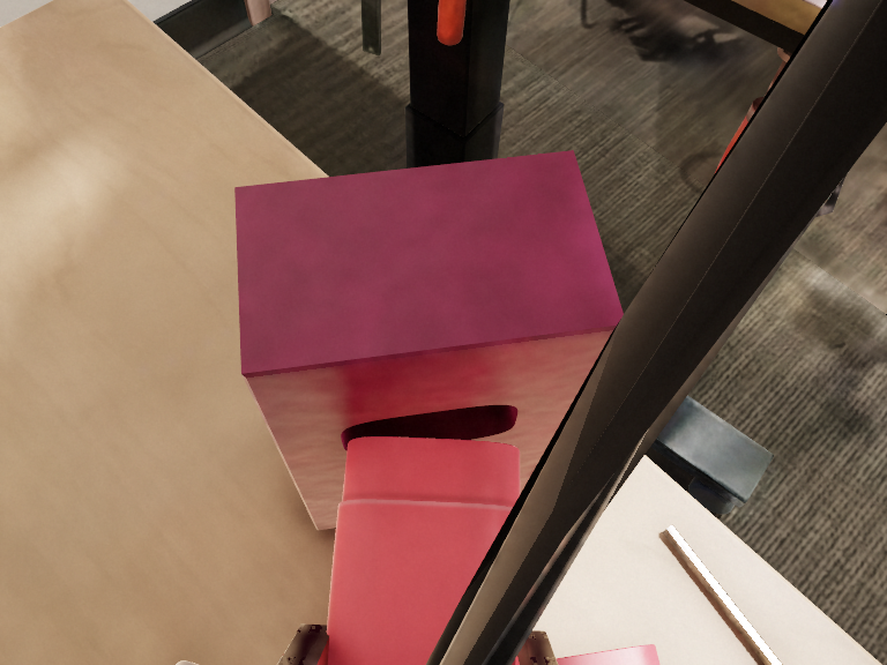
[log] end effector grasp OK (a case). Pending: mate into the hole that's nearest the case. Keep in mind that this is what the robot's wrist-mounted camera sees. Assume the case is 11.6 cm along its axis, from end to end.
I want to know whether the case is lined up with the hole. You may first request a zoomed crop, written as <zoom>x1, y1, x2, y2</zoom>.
<zoom>290, 300, 640, 650</zoom>
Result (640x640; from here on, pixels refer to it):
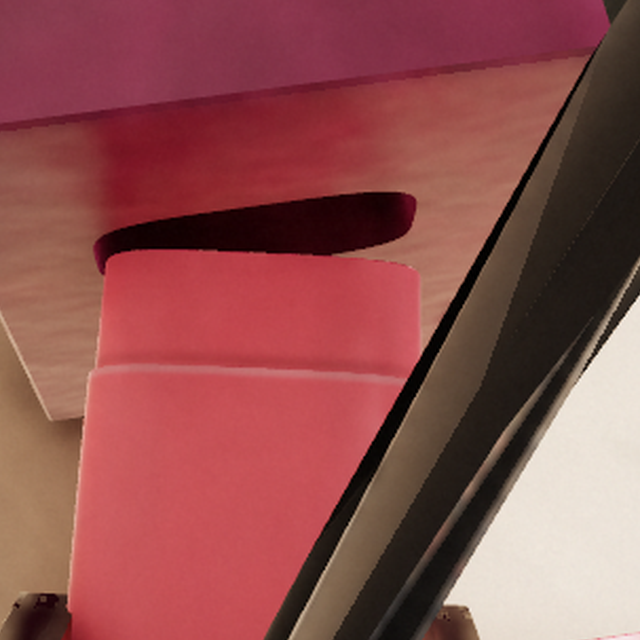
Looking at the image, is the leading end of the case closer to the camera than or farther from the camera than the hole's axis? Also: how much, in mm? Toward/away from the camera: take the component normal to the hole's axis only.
0 mm
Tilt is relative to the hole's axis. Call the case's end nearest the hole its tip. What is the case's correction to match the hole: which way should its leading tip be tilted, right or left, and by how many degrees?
Left, 11.2 degrees
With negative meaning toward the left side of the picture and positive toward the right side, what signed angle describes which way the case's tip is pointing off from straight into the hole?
+11.2°
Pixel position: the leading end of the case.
(263, 278)
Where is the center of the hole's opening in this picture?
(256, 237)
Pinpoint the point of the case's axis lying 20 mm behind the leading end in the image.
(255, 432)
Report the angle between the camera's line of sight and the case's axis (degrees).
70.6
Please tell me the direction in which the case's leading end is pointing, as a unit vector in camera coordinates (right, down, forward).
[0.04, -0.88, 0.47]
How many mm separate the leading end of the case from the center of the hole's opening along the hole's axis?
6 mm
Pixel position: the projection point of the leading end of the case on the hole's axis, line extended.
(263, 278)
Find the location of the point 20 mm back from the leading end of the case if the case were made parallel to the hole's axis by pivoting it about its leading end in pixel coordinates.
(287, 430)
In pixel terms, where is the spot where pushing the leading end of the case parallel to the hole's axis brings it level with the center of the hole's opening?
(256, 236)
